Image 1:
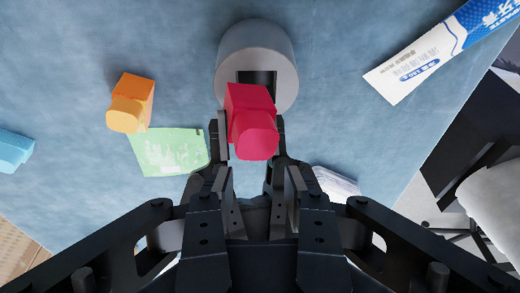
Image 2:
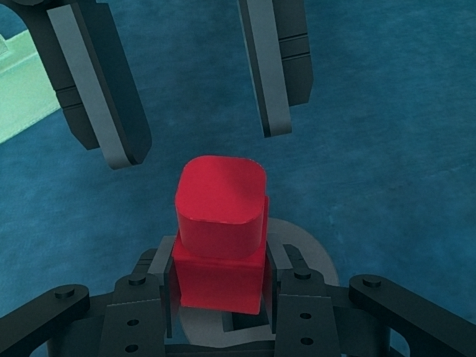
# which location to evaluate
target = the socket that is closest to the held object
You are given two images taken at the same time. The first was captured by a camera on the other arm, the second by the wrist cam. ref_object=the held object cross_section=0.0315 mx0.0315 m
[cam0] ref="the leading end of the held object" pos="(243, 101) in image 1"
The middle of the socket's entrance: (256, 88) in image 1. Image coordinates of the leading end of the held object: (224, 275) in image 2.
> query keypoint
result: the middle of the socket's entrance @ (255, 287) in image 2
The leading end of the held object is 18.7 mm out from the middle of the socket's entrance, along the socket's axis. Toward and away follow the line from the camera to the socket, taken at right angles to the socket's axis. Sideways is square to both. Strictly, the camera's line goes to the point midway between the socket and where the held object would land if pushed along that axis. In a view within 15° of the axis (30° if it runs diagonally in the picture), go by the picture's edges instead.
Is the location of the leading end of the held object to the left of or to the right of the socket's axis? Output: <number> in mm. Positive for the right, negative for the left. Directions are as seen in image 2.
-10.4
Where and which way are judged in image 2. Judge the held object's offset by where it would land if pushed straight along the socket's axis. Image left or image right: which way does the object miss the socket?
Image left
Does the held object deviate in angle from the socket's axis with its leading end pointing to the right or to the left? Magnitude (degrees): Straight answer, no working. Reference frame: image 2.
left, 12°
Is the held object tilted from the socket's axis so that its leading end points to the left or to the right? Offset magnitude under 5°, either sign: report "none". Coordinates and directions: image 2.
left
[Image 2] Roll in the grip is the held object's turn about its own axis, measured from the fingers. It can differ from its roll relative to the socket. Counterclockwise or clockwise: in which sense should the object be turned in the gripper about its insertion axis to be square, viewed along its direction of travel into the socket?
Counterclockwise
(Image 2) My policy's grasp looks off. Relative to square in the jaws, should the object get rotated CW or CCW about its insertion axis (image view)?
CCW
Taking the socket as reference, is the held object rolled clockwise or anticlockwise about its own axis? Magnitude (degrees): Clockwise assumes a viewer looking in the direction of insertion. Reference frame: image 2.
clockwise, 13°
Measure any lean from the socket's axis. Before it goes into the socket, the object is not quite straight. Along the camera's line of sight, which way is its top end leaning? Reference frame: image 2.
Away from the camera
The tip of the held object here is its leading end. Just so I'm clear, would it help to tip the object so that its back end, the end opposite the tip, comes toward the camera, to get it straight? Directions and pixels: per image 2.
Yes
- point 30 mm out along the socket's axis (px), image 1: (256, 110)
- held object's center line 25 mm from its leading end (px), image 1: (248, 118)
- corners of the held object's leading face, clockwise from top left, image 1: (227, 81), (265, 85), (257, 118), (221, 115)
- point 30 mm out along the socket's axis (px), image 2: (246, 261)
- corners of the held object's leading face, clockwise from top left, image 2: (195, 241), (263, 247), (259, 315), (181, 306)
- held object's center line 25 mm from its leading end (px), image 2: (223, 243)
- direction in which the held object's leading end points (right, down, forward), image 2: [-0.01, 0.67, 0.74]
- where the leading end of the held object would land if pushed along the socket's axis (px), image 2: (232, 290)
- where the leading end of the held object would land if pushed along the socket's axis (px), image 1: (243, 88)
